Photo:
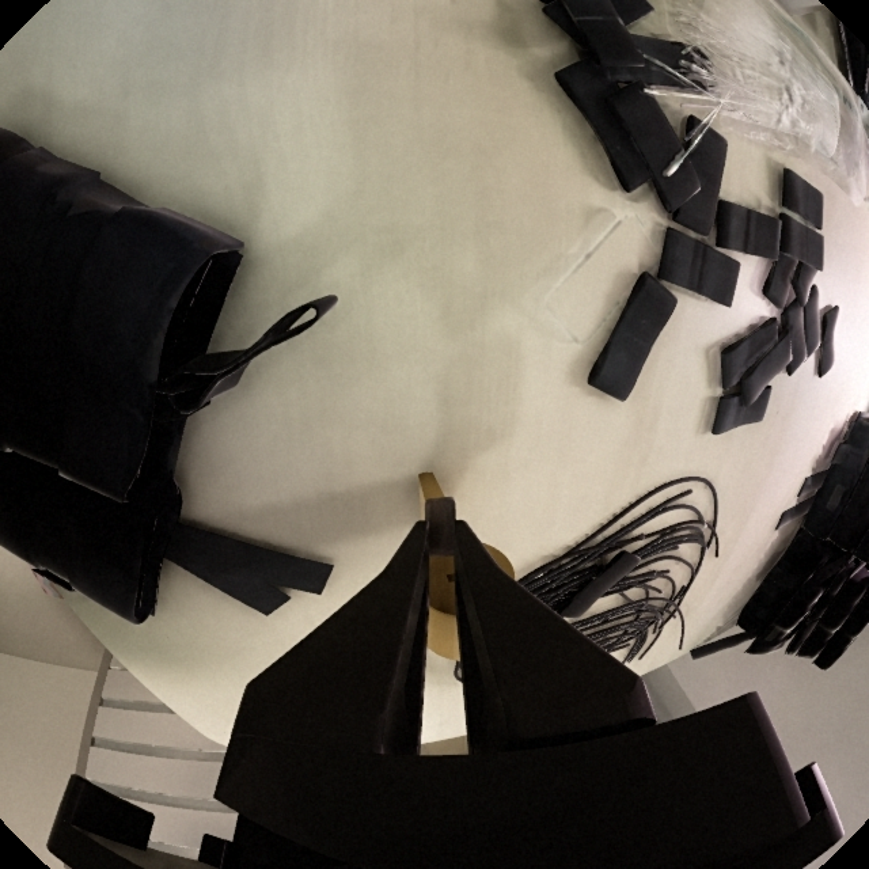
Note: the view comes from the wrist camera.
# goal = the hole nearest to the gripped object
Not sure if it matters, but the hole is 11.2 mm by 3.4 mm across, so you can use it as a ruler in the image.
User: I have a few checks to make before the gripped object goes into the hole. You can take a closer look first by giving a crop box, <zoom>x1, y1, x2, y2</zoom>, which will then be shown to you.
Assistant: <zoom>370, 480, 520, 630</zoom>
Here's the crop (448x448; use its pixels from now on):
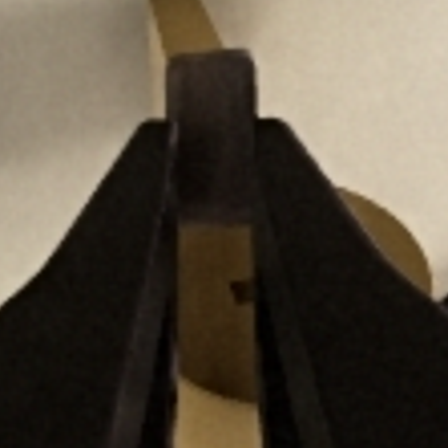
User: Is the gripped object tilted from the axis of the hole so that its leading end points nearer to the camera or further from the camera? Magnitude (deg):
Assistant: nearer, 7°
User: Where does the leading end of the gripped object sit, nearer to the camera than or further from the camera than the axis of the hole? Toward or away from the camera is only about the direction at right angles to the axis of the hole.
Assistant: nearer
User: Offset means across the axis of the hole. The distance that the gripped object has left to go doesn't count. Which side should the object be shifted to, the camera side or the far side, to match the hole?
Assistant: The far side, 2.5 mm.
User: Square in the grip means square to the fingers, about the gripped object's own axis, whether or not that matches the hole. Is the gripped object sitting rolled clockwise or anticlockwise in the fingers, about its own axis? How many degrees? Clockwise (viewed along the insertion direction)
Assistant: anticlockwise, 1°
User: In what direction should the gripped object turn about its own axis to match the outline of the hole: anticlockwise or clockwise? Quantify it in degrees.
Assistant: anticlockwise, 12°
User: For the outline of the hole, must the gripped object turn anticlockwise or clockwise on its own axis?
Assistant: anticlockwise
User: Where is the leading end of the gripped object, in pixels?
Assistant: (214, 223)
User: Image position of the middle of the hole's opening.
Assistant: (282, 283)
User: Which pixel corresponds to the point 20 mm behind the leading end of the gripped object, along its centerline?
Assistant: (207, 55)
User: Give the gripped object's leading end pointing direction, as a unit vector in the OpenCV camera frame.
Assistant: [0.04, 0.92, 0.38]
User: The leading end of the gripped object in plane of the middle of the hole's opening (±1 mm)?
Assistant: no
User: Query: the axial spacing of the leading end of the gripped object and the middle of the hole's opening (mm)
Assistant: 12.4 mm
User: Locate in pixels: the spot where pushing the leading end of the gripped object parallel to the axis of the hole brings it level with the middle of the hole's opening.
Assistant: (216, 301)
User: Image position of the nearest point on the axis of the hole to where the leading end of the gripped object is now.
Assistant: (285, 205)
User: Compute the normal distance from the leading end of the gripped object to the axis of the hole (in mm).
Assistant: 7.6 mm
